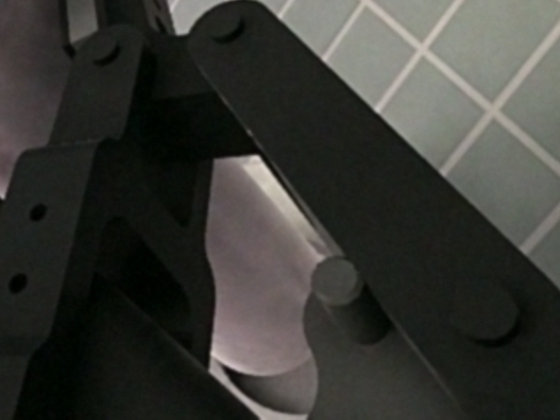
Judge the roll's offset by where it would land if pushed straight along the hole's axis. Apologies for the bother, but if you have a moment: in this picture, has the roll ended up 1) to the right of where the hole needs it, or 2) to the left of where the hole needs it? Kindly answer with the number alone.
2
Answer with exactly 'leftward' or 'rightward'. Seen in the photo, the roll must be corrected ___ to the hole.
rightward
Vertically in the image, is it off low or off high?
High
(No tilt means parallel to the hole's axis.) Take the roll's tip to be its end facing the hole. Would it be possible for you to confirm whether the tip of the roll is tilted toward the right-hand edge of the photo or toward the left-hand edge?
It is tilted toward the right-hand edge.
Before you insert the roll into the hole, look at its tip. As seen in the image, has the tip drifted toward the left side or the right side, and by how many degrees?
The right side, 7 degrees
